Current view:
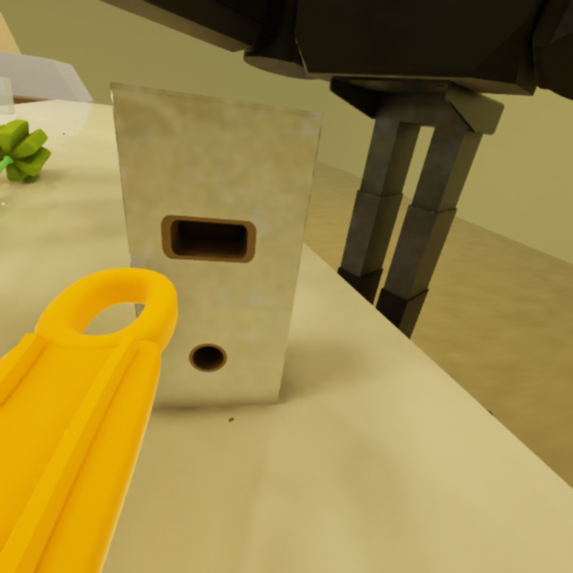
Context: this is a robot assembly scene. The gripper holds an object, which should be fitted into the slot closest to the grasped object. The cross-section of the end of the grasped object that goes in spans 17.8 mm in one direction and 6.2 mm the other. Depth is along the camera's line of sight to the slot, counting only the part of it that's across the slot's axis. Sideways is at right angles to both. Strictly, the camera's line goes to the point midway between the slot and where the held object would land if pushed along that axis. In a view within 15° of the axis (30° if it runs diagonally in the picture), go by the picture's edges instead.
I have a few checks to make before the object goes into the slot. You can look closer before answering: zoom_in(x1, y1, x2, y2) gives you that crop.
zoom_in(30, 110, 380, 460)
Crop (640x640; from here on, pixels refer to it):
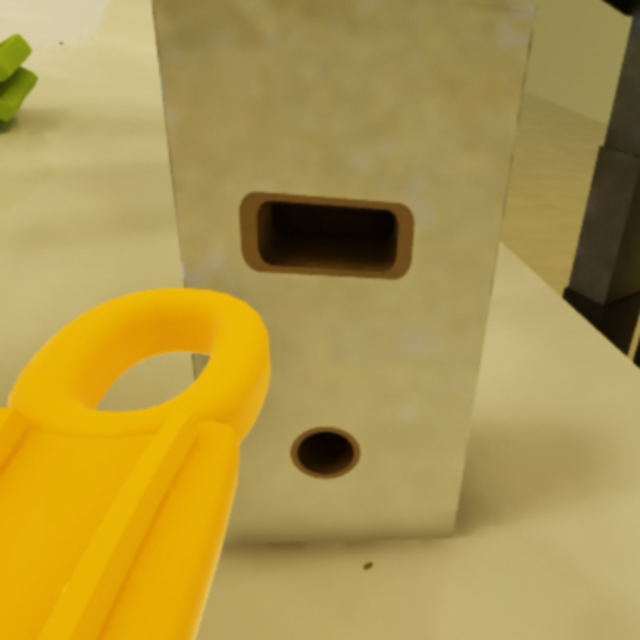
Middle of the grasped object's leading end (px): (197, 309)
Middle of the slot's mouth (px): (328, 237)
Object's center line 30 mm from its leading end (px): (46, 559)
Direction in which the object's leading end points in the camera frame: [-0.10, -0.51, 0.85]
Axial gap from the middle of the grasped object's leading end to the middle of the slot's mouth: 39.0 mm
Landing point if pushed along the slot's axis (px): (261, 195)
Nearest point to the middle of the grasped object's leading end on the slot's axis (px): (303, 364)
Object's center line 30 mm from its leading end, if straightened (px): (62, 547)
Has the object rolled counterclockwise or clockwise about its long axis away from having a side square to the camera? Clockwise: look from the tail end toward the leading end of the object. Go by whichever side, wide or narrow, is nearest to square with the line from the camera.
Counterclockwise
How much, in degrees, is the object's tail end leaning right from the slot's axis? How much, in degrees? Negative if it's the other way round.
-1
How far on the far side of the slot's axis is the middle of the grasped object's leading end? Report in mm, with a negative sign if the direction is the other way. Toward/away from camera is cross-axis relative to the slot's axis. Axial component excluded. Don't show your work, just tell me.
-2.7
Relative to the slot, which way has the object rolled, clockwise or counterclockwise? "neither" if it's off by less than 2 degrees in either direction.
neither
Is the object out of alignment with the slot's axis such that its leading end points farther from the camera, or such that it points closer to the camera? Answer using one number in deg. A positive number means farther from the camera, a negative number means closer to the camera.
-2
